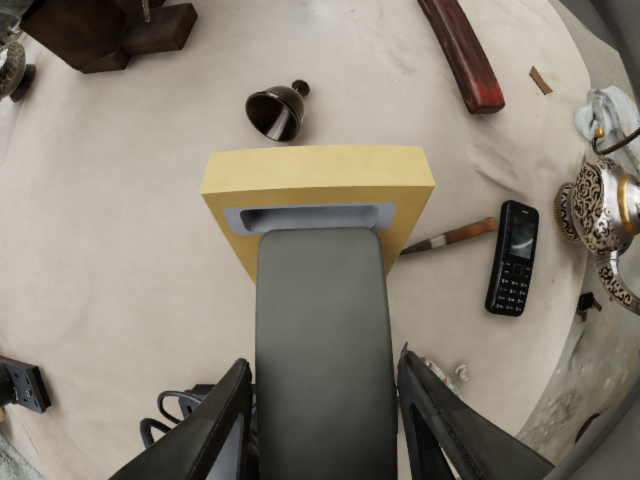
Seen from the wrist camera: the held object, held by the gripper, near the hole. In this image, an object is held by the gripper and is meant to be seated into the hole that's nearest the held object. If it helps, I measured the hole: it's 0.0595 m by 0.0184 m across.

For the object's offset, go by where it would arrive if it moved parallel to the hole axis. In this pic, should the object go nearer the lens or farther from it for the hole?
Nearer
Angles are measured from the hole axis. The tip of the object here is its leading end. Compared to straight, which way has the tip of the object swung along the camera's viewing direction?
Toward the camera
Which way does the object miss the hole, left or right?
right
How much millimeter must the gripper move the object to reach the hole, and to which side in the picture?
4.0 mm to the left
